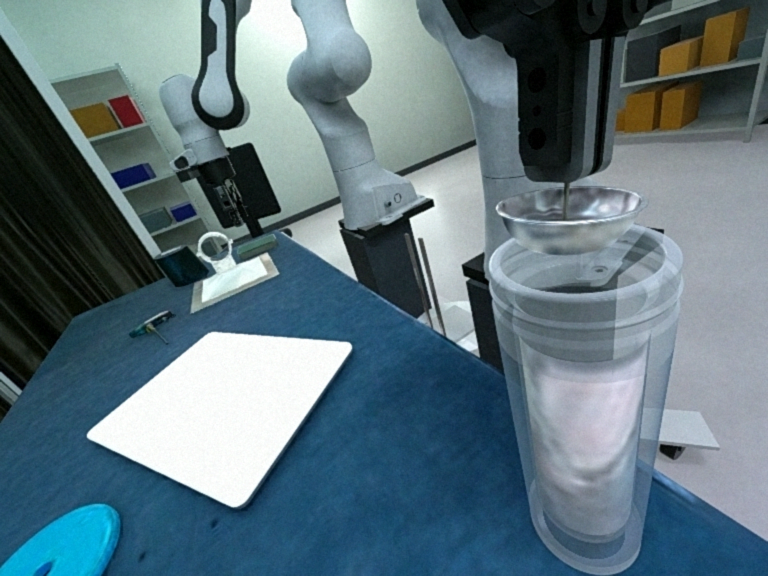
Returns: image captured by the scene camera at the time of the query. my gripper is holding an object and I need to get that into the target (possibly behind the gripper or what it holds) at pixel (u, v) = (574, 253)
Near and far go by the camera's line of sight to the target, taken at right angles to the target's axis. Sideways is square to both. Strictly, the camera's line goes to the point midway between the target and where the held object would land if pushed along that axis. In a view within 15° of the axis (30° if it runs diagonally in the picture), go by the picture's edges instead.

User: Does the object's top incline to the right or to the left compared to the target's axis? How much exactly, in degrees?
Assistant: Right, 5°

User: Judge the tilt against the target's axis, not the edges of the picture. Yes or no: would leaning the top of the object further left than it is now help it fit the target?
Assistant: yes

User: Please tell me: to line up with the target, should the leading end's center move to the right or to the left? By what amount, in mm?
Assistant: Right, 3.5 mm

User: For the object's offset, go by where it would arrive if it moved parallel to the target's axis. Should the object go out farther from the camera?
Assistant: No

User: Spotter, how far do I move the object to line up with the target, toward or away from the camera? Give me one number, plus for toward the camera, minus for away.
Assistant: +1.2 mm

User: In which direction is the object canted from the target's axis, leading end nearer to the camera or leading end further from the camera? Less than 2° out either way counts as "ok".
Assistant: Nearer
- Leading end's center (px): [563, 241]
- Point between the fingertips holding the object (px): [565, 153]
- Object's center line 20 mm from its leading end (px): [566, 187]
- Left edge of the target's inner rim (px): [499, 257]
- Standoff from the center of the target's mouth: 4.8 mm
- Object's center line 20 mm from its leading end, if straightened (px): [561, 189]
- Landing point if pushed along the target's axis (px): [563, 252]
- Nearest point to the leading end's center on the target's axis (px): [573, 241]
